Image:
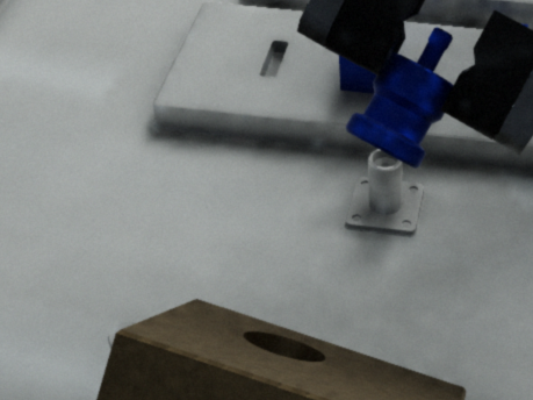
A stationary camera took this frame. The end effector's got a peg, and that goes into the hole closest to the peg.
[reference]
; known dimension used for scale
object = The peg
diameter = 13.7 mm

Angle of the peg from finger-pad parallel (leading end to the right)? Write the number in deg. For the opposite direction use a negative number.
-0.1
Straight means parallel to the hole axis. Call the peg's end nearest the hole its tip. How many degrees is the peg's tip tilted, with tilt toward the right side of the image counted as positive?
-10.9°
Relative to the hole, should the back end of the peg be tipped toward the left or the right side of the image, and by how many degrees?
Toward the left side, 10.9 degrees
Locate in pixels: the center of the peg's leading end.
[380, 149]
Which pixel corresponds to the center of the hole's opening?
[284, 346]
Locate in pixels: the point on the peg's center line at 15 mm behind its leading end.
[424, 68]
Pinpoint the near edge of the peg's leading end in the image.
[381, 150]
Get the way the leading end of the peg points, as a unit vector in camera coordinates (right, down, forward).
[-0.48, 0.87, 0.08]
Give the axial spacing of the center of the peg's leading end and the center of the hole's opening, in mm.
36
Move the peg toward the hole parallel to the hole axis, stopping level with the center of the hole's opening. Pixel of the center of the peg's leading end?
[316, 356]
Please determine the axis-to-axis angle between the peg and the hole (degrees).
10.9
